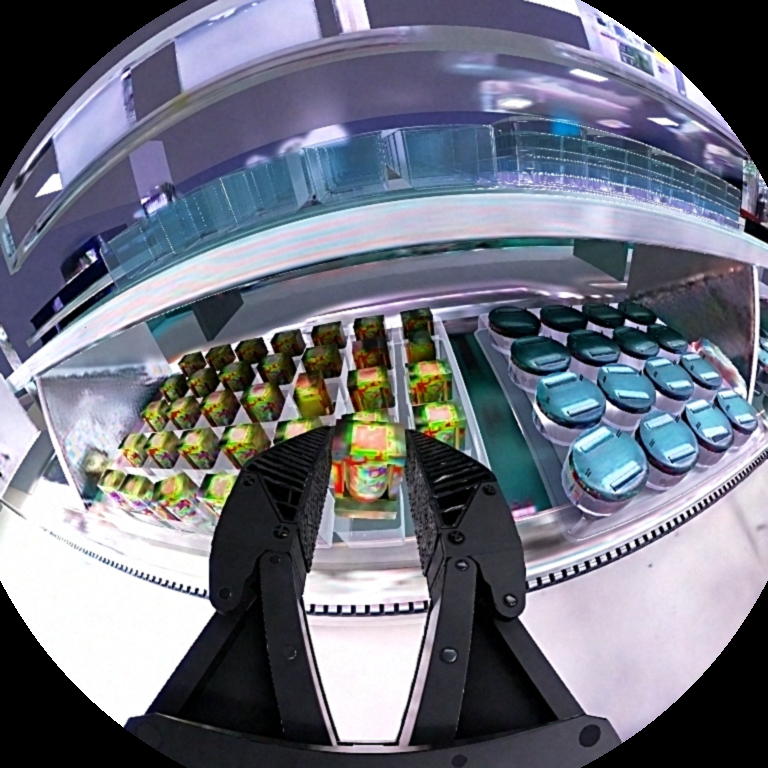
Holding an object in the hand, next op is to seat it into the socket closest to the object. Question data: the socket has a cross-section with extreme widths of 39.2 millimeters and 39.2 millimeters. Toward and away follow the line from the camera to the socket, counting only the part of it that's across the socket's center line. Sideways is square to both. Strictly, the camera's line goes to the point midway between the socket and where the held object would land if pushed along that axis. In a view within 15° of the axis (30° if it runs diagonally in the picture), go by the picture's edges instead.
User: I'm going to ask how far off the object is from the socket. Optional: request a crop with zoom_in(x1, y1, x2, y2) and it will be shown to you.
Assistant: zoom_in(290, 390, 470, 570)
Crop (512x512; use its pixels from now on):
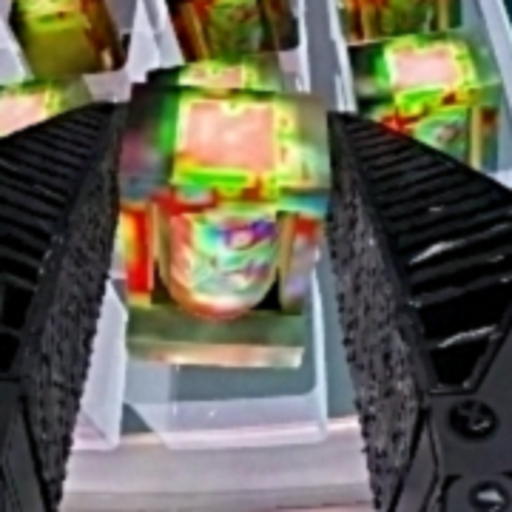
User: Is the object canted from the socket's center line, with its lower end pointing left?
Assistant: Yes
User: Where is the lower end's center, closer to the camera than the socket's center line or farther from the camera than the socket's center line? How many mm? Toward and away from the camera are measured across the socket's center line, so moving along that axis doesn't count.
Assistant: 0 mm
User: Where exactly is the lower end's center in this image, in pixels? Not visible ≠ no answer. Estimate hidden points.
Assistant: (214,298)
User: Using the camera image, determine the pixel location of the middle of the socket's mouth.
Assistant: (217,313)
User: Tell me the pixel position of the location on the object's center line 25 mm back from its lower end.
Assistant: (219,230)
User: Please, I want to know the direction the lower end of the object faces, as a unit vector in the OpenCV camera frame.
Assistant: [-0.08, 0.78, 0.62]
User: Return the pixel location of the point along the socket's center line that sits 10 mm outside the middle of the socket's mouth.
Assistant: (207,289)
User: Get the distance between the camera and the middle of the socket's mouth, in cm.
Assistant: 17.9 cm
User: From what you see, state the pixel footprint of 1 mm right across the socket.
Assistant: 4.8
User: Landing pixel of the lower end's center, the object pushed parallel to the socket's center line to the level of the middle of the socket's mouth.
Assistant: (220,310)
